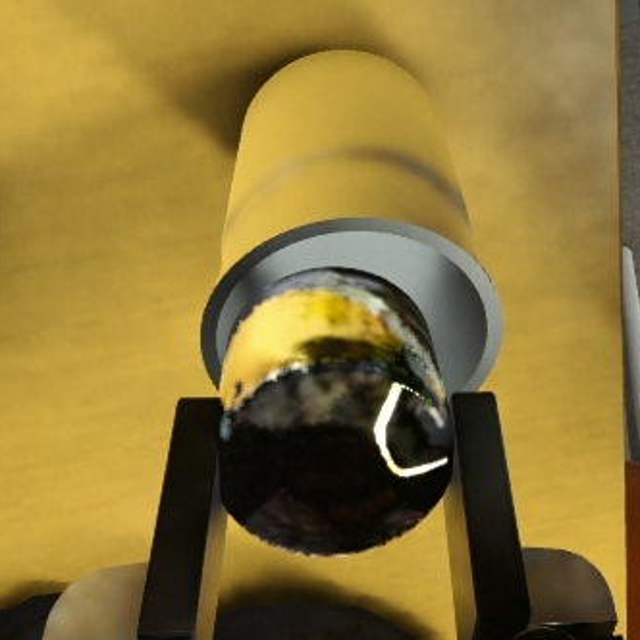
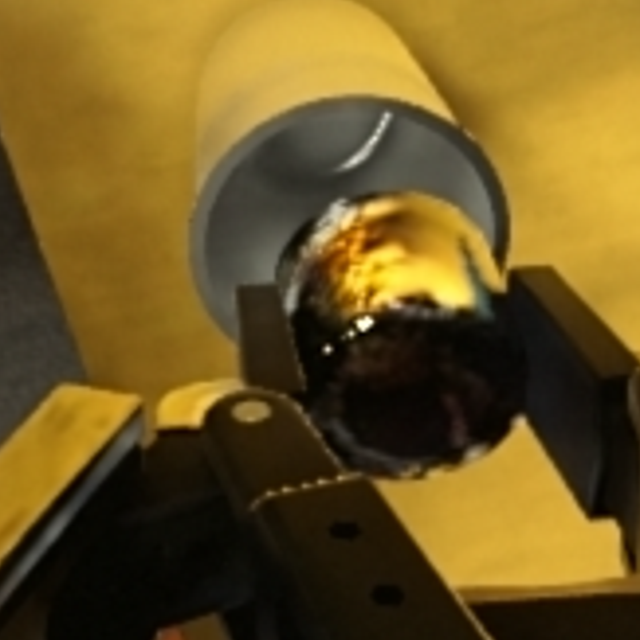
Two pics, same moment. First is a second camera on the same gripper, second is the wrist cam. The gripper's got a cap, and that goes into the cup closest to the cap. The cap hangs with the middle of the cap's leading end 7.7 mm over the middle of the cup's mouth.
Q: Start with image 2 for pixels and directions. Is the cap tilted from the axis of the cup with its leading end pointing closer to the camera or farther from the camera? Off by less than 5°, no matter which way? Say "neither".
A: Closer
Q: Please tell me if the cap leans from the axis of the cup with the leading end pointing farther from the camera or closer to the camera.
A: Closer
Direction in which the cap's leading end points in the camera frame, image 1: [-0.13, -0.39, 0.91]
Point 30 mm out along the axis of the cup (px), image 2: (374, 332)
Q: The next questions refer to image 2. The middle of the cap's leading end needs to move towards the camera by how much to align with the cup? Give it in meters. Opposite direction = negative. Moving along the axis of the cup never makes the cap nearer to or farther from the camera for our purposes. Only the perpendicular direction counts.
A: 0.004
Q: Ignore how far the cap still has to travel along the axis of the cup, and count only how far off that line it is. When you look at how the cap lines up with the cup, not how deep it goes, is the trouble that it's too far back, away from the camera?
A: Yes
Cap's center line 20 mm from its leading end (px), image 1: (334, 426)
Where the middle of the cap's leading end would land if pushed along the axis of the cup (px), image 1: (329, 327)
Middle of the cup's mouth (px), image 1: (354, 338)
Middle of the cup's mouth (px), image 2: (348, 243)
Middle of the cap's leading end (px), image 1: (330, 355)
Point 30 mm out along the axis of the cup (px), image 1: (361, 463)
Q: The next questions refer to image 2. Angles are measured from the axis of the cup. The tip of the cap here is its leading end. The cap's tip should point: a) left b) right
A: a
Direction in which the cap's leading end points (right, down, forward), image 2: [-0.01, -0.53, 0.85]
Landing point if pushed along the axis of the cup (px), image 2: (374, 256)
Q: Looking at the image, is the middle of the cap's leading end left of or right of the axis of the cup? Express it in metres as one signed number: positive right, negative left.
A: 0.004
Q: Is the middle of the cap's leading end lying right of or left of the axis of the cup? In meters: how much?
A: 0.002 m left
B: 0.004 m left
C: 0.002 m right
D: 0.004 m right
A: D
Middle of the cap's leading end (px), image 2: (381, 277)
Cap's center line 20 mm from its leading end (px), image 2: (399, 355)
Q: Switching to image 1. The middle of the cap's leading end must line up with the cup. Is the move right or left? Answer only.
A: Right
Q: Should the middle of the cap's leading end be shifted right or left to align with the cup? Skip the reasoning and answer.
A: Right
